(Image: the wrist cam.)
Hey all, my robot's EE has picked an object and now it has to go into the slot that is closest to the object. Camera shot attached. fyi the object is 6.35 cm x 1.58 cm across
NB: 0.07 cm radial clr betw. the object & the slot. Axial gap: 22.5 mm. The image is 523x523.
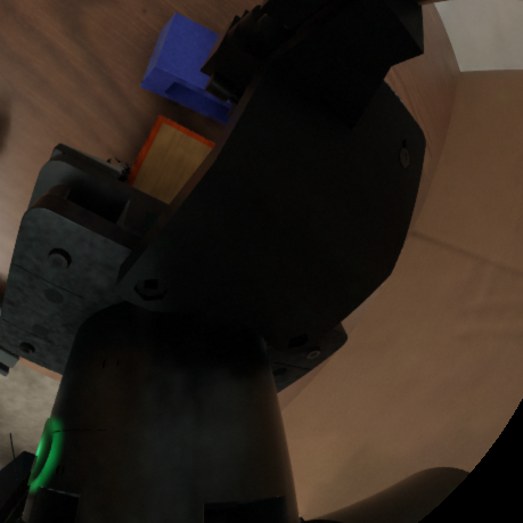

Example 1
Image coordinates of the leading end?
(204,142)
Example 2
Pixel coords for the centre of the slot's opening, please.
(215,109)
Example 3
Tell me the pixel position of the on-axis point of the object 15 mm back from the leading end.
(194,163)
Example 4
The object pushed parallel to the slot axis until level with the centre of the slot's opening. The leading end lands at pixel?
(212,110)
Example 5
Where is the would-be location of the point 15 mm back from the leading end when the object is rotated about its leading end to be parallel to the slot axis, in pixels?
(198,165)
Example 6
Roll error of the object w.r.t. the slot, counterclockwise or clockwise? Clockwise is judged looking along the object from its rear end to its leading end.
counterclockwise
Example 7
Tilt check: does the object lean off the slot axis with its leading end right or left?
right
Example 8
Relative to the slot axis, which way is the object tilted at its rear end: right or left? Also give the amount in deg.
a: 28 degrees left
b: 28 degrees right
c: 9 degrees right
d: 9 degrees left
d
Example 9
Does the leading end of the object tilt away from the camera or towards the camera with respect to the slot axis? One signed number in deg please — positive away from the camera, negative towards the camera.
-1
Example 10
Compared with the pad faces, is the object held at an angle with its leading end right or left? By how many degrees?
1 degree left
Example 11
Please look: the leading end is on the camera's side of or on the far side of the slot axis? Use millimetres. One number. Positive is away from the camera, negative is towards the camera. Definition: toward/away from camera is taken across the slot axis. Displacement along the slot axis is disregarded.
2.2
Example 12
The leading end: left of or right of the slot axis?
left
